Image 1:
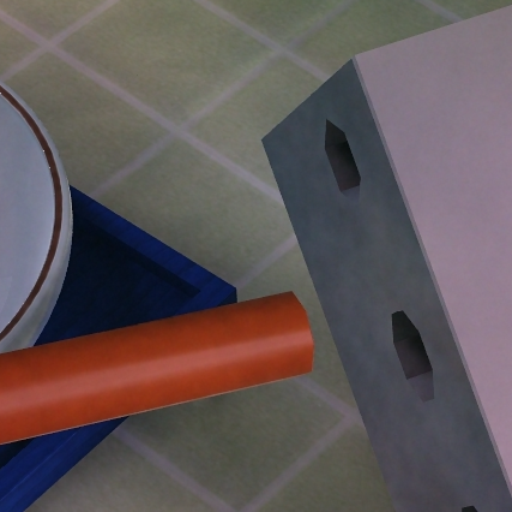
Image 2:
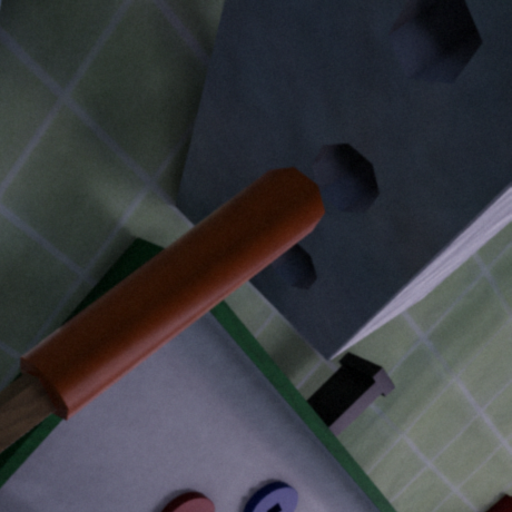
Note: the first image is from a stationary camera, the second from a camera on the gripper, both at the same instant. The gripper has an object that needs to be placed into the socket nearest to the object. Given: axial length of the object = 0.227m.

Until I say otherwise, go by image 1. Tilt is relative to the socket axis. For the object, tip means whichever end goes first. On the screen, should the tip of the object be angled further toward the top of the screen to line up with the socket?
Yes
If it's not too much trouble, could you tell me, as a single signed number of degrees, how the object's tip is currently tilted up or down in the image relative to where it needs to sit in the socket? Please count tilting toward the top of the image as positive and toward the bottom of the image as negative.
-6.3°
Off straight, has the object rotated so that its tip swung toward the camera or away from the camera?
Away from the camera
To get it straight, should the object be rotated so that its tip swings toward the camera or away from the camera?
Toward the camera
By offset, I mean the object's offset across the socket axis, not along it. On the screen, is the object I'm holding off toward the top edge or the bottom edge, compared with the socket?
top
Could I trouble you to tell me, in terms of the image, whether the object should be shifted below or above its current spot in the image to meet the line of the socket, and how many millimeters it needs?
Below, 11.6 mm
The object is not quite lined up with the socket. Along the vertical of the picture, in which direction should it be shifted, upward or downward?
Downward
